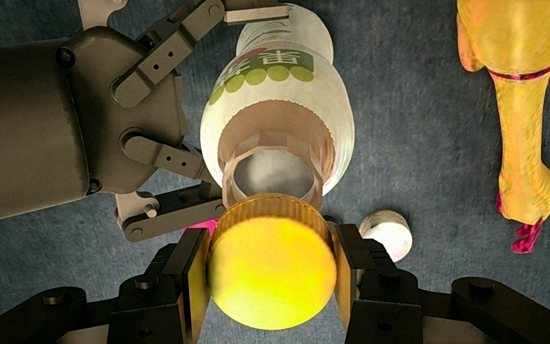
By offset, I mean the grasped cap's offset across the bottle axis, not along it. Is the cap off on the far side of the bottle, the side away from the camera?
Yes
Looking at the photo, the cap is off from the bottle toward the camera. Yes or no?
No
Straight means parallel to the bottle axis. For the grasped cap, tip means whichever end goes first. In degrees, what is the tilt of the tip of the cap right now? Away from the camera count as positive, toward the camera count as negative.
+5°
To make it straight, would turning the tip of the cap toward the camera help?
Yes
